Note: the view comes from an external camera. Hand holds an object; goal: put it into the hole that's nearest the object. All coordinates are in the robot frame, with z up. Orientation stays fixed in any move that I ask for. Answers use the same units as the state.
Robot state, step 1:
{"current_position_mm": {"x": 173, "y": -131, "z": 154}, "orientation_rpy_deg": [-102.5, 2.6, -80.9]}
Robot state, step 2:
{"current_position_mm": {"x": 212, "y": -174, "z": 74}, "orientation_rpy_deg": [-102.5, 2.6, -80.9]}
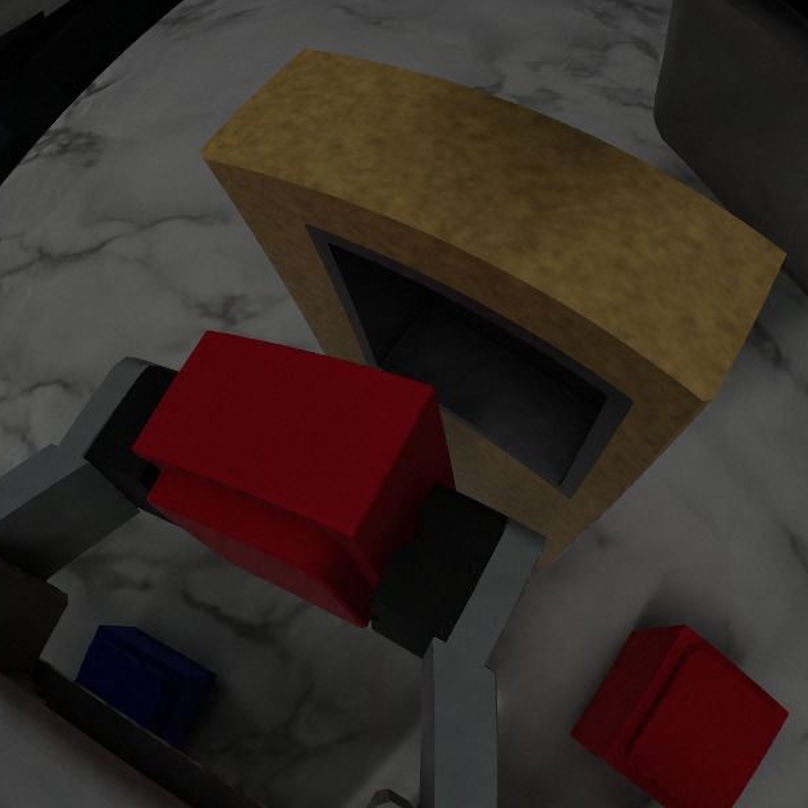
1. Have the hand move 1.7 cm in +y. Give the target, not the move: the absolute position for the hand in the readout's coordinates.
{"x": 212, "y": -157, "z": 74}
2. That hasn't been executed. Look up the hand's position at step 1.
{"x": 173, "y": -131, "z": 154}
